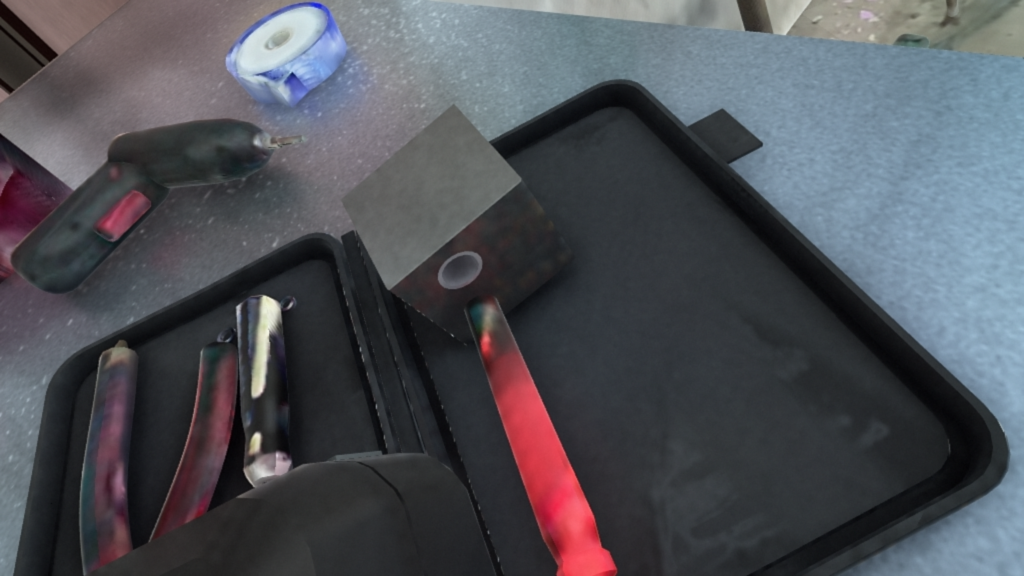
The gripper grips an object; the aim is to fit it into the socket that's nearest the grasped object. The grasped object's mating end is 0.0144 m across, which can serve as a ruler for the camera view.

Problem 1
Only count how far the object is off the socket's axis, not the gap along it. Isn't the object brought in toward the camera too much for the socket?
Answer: No

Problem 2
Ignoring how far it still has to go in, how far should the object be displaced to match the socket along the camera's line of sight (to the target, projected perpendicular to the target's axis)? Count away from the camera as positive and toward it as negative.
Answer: -8.0 mm

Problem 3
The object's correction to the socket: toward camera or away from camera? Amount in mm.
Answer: Toward camera, 8.0 mm.

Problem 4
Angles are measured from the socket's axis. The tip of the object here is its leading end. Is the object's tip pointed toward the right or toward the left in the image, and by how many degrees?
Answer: Toward the right, 9°
